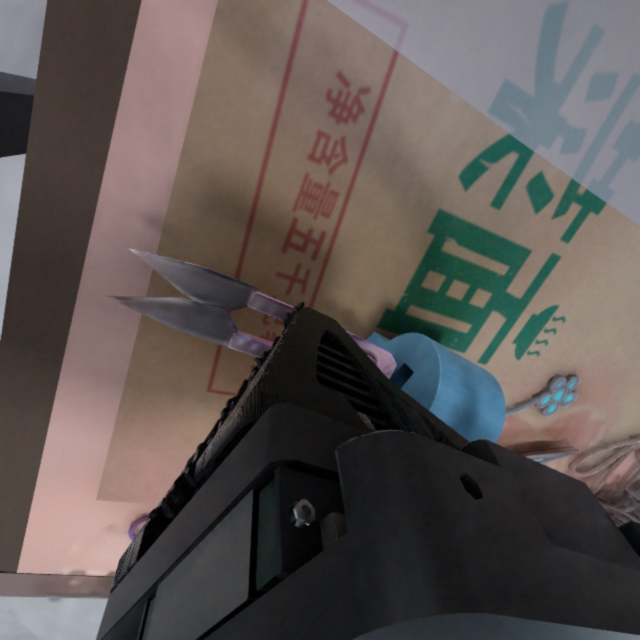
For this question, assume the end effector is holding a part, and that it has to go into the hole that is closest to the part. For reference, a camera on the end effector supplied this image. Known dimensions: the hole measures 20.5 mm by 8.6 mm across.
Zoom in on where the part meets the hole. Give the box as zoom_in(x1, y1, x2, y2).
zoom_in(200, 270, 430, 500)
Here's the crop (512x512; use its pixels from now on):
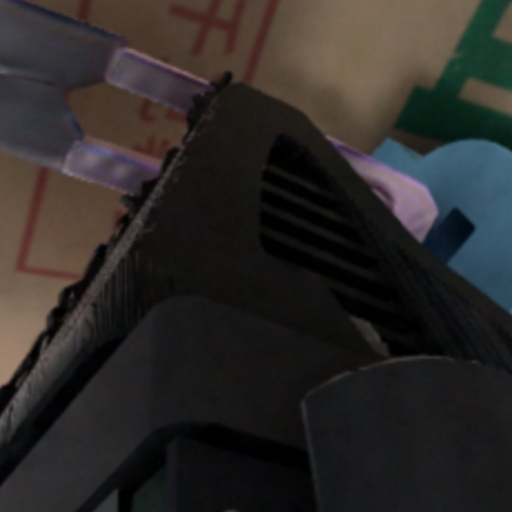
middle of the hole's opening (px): (434, 254)
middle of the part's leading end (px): (416, 226)
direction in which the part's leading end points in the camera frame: [0.81, 0.33, 0.49]
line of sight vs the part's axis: 48°
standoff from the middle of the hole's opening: 4 mm
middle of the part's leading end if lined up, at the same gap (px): (419, 247)
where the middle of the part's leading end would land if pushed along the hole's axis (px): (430, 233)

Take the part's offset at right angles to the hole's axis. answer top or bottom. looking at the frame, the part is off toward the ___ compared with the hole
top

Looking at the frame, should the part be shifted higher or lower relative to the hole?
Lower

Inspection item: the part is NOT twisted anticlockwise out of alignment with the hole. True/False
False

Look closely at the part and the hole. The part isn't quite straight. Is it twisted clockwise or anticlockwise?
anticlockwise

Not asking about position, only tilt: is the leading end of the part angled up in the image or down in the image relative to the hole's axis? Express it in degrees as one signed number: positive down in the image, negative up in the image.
-4

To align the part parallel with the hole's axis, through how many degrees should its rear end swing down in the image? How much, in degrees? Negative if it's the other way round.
-4

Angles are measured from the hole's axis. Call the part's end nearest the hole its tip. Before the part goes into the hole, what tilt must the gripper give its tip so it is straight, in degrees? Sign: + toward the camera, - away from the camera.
+5°

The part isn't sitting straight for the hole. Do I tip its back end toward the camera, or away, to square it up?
Away

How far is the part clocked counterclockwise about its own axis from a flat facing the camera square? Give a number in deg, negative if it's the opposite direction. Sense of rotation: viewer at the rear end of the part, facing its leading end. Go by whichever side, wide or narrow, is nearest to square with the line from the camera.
-15

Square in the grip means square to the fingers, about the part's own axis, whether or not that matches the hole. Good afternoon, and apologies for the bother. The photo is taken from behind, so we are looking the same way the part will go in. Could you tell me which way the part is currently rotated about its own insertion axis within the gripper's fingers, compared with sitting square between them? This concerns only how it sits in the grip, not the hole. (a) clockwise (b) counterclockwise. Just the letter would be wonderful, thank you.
b

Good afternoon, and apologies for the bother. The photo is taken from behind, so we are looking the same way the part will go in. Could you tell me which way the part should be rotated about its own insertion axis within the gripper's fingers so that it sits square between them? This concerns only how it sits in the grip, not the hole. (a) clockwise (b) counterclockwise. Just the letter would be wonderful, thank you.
a

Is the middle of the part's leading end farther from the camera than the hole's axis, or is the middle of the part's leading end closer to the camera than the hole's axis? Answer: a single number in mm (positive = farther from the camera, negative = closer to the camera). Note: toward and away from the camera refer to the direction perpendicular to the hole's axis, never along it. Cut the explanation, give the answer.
+4

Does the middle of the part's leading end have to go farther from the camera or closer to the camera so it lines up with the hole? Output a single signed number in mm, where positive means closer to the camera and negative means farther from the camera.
+4
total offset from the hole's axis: 5 mm
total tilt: 6°
